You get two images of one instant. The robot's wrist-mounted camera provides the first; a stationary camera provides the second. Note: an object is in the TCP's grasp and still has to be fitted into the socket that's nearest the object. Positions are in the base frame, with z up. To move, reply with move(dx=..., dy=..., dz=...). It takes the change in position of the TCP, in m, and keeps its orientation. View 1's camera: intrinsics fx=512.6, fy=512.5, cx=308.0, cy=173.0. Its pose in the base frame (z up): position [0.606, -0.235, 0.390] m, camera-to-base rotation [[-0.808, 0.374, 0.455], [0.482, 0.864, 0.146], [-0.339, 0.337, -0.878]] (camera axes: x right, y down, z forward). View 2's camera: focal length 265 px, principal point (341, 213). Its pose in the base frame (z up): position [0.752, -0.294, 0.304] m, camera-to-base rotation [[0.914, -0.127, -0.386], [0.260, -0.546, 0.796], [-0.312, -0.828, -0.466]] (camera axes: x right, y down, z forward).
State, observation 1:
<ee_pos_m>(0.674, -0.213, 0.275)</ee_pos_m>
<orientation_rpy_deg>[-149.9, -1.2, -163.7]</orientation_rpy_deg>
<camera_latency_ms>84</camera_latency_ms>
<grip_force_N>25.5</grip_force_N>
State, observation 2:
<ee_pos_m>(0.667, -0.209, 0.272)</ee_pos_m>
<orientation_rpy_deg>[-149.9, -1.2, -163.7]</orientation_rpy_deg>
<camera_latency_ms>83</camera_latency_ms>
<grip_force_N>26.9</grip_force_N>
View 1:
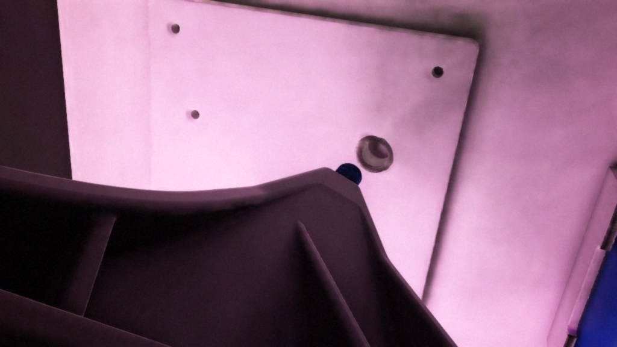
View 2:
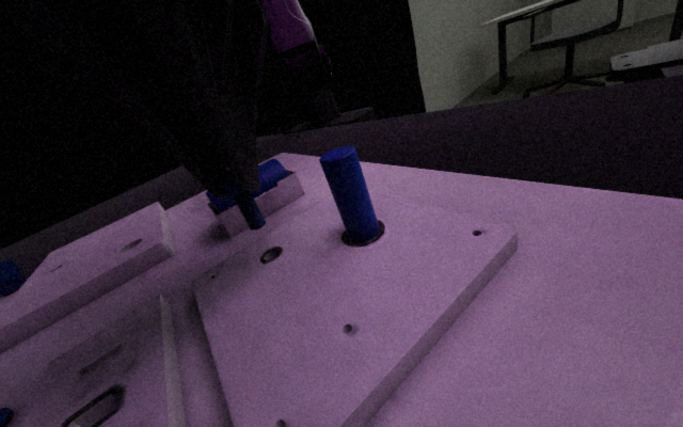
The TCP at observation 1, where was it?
(0.674, -0.213, 0.275)
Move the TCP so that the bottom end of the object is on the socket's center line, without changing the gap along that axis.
move(dx=-0.003, dy=0.001, dz=0.000)
